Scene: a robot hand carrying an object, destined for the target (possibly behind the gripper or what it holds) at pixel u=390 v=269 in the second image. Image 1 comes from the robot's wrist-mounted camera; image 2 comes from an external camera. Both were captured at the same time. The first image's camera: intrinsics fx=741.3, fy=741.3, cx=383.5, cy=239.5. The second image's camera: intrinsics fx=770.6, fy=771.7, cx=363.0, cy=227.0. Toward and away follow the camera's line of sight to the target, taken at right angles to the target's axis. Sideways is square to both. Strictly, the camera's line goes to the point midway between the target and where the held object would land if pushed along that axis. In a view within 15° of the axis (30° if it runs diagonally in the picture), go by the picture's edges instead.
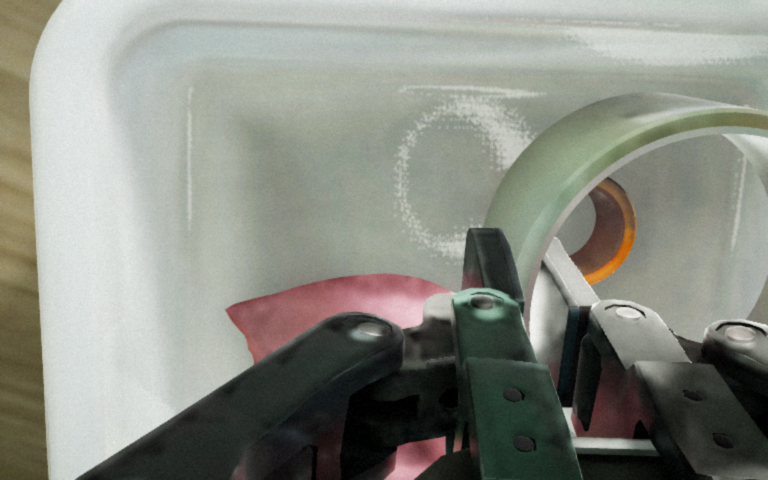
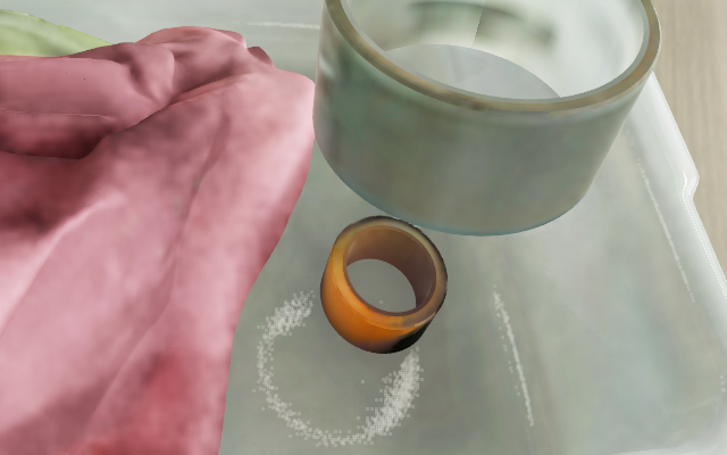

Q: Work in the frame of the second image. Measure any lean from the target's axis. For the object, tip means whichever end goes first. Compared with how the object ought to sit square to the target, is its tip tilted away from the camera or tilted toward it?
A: Toward it
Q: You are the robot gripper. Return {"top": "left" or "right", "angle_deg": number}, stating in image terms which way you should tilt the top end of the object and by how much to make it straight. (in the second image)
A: {"top": "right", "angle_deg": 7}
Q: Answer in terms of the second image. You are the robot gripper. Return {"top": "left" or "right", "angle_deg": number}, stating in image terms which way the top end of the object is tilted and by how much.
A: {"top": "left", "angle_deg": 7}
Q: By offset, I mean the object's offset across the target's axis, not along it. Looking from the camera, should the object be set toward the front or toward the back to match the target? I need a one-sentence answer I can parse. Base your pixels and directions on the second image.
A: It should be set toward the front.
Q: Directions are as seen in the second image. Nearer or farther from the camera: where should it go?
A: nearer
